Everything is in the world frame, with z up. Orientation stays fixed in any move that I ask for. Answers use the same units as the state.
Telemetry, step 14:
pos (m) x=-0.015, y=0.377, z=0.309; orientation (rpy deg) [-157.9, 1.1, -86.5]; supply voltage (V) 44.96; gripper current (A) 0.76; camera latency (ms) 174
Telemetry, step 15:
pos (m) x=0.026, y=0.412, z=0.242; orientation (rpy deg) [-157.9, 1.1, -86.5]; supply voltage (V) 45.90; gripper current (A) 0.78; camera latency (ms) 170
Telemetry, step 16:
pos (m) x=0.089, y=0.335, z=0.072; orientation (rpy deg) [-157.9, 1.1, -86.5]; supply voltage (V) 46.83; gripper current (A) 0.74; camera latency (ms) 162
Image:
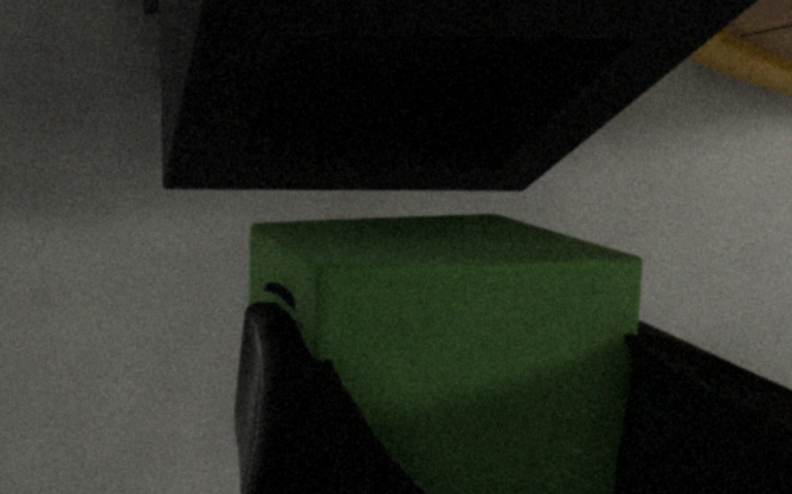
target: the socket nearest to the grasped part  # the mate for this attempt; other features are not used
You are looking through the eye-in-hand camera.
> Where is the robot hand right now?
x=0.089, y=0.335, z=0.072

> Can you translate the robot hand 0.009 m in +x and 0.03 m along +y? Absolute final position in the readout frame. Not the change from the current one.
x=0.098, y=0.365, z=0.072

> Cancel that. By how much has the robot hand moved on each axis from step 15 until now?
x=0.063, y=-0.077, z=-0.170
